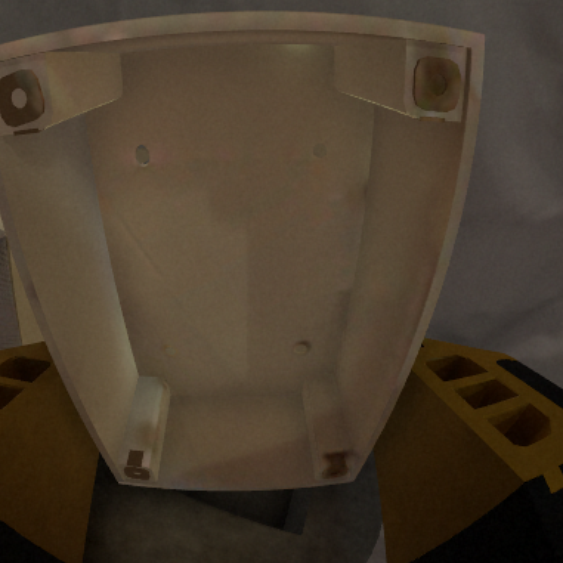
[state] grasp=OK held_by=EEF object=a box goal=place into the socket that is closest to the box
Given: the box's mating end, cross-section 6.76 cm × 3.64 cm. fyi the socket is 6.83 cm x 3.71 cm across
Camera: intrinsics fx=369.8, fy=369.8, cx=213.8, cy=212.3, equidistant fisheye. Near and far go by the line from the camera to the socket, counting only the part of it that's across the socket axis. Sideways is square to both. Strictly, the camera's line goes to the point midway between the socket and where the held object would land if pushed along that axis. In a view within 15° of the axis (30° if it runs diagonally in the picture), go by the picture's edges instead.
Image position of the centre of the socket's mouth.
[220, 456]

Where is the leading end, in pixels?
[236, 439]

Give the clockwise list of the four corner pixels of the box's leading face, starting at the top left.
[138, 392], [333, 389], [353, 481], [119, 483]

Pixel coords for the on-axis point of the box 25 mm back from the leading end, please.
[235, 396]

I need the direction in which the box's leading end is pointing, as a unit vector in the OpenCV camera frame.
[0.05, 0.89, 0.45]

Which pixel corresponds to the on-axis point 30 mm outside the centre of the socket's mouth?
[244, 412]

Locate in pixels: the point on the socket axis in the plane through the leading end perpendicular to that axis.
[230, 438]

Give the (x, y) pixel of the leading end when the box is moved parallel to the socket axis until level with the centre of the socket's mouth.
[225, 457]

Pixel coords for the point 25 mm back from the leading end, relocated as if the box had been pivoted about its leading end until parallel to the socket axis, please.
[260, 396]

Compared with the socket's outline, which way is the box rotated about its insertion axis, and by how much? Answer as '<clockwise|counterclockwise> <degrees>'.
counterclockwise 18

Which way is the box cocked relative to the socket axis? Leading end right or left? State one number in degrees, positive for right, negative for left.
+13

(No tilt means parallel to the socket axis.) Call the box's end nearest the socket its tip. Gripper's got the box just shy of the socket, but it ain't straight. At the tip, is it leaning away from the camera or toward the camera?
Away

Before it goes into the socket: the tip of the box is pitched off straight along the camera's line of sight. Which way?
Away from the lens

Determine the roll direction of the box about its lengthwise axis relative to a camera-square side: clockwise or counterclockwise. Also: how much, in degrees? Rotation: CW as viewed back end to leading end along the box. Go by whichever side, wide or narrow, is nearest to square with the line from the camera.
0 degrees
